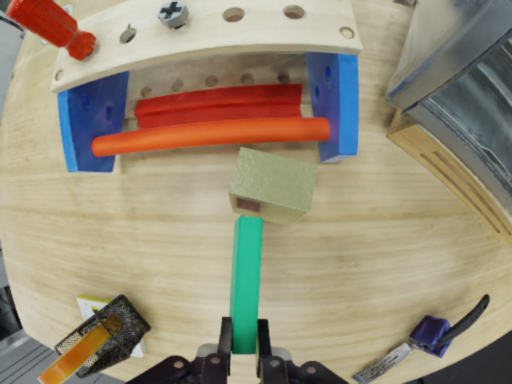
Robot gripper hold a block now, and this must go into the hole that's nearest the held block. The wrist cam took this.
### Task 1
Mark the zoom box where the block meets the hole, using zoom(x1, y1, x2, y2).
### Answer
zoom(120, 150, 320, 350)
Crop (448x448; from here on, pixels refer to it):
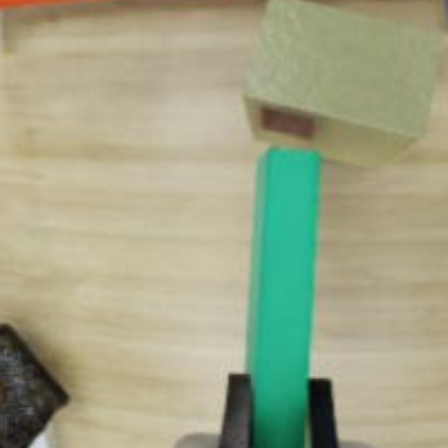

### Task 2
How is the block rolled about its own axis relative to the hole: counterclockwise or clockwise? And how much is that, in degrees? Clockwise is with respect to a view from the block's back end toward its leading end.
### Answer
9° clockwise

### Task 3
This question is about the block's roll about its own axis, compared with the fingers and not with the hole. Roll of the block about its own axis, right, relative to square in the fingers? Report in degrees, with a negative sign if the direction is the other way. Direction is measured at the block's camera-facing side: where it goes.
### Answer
8

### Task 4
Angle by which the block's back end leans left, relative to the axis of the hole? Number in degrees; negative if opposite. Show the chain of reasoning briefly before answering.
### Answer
Leading end at (286, 156)
50 mm back along its center line: (276, 320)
If it were straight, that would be at (246, 316)
The difference has a component of 30.4 px right
At about 3.37 px/mm, that's 30.4 / 3.37 = 9.0 mm
Its back end leans asin(9.0 / 50) = 10° that way, so its leading end points left
Answer: -10
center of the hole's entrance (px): (286, 123)
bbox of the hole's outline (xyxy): [260, 105, 314, 139]
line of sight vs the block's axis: 82°
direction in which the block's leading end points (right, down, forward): [0.05, -0.96, 0.26]
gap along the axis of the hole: 10.1 mm
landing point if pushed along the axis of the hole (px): (294, 125)
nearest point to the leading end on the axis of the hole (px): (278, 155)
